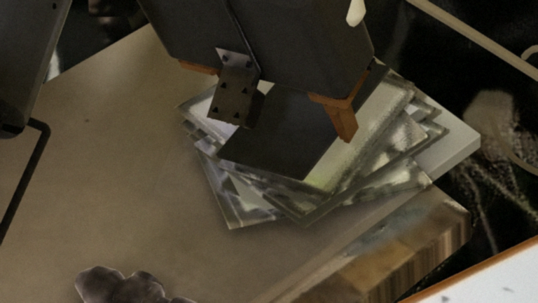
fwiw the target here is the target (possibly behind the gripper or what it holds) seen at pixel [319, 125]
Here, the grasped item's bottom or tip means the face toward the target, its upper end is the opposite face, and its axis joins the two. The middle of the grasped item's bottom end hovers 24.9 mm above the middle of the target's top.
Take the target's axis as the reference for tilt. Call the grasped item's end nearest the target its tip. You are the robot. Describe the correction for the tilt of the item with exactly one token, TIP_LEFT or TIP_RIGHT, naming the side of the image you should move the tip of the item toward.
TIP_LEFT

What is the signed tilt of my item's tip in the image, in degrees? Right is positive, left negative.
7°

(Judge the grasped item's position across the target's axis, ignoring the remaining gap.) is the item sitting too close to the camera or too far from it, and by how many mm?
too close to the camera, 13 mm

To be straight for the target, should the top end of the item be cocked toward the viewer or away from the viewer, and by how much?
Toward the viewer, 3°

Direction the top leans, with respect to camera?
Away from the camera.
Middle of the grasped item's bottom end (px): (304, 113)
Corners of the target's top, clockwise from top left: (311, 51), (418, 88), (326, 205), (216, 163)
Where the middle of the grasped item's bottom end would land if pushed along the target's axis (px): (307, 140)
